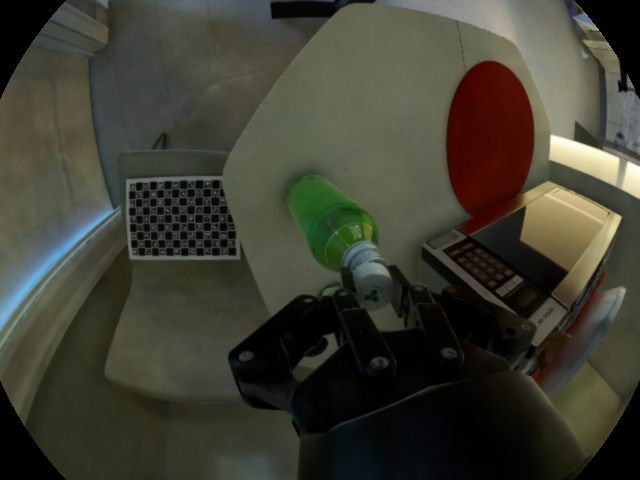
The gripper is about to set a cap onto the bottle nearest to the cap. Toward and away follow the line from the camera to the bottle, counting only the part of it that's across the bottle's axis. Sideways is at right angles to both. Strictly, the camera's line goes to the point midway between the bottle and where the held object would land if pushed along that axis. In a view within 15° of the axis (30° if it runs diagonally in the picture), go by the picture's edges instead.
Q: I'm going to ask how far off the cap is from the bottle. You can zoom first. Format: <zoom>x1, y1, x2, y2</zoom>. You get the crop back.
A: <zoom>320, 220, 420, 320</zoom>
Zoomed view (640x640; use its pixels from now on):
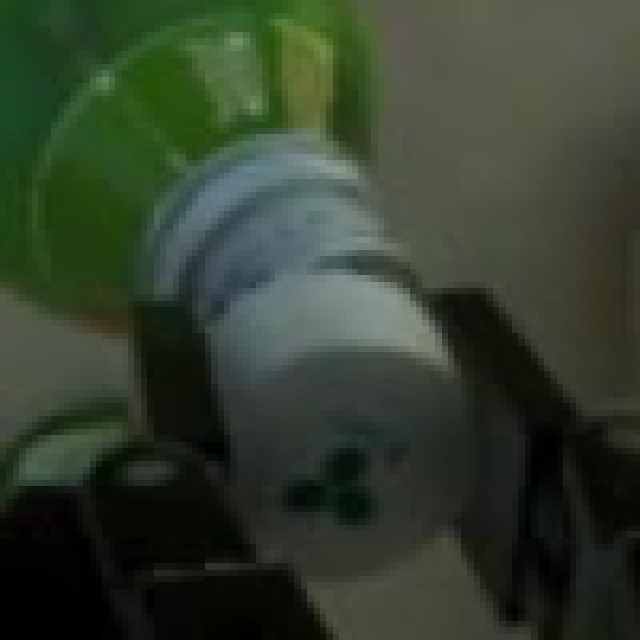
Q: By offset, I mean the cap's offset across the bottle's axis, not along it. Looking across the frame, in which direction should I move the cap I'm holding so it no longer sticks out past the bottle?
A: To the right.
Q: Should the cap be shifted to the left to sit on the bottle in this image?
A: No
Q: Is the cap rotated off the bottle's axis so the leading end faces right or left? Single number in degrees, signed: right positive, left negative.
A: 9
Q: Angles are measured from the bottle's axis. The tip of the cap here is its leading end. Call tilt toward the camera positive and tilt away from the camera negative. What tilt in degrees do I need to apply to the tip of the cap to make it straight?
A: +16°
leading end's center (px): (315, 388)
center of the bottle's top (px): (336, 344)
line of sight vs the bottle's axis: 45°
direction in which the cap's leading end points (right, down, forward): [0.02, -0.34, 0.94]
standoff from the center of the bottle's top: 4.8 mm
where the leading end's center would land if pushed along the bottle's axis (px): (297, 364)
